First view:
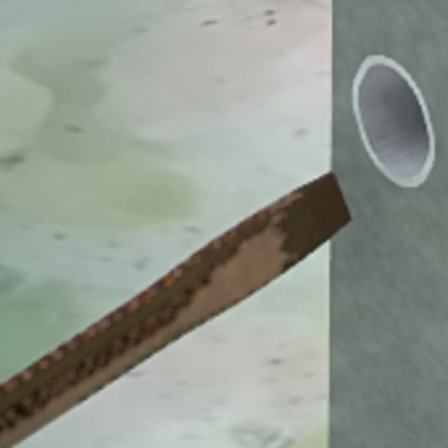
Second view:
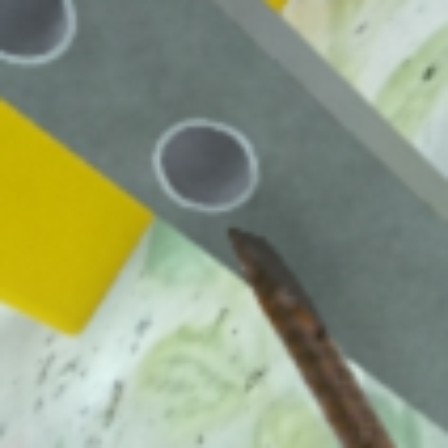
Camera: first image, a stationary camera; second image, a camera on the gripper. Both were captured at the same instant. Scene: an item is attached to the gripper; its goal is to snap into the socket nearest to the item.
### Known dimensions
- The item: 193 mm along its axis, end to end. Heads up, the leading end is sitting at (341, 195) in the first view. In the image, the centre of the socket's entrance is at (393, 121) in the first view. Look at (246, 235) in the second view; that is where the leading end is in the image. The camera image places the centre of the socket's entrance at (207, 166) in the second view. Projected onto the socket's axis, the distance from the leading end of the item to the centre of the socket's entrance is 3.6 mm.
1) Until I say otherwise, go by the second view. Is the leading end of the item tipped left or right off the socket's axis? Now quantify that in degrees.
Left, 5°
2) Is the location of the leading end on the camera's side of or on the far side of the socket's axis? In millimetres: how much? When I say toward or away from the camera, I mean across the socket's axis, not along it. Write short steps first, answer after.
The second view: leading end at (246, 235), socket at (207, 166)
The first view: leading end at (341, 195), socket at (393, 121)
Let g be the gap along the axis, d the offset away from the second view's camera, and s the offset to the right in the second view
s ≈ 1.3 mm
In the second view it looks 8.9 mm out along the axis: 0.44 g + 0.9 d - 0.01 s = 8.9
In the first view it looks 6.9 mm out along the axis: 0.85 g + 0.5 d - 0.2 s = 6.9
Solving: g = 3.6 mm, d = 8.1 mm
Answer: Far side, 8.1 mm
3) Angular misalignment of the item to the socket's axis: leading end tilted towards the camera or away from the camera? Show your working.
If it were straight, the item would be seen about 29° from end-on
It's seen about 40° from end-on
Its tail end leans 40 - 29 = 11° away from the camera, so its leading end points towards the camera
Answer: Towards
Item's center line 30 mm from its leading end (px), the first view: (73, 372)
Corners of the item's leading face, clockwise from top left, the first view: (328, 169), (335, 172), (354, 222), (347, 219)
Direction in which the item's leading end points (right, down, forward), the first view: [0.74, -0.51, 0.44]
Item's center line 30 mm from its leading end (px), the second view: (339, 394)
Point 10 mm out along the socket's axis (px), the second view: (222, 204)
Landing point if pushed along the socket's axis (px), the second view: (240, 221)
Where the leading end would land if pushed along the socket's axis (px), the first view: (372, 181)
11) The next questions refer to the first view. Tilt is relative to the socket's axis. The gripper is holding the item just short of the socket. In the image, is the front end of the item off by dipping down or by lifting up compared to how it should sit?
up
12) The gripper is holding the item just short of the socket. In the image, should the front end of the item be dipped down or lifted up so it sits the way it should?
down
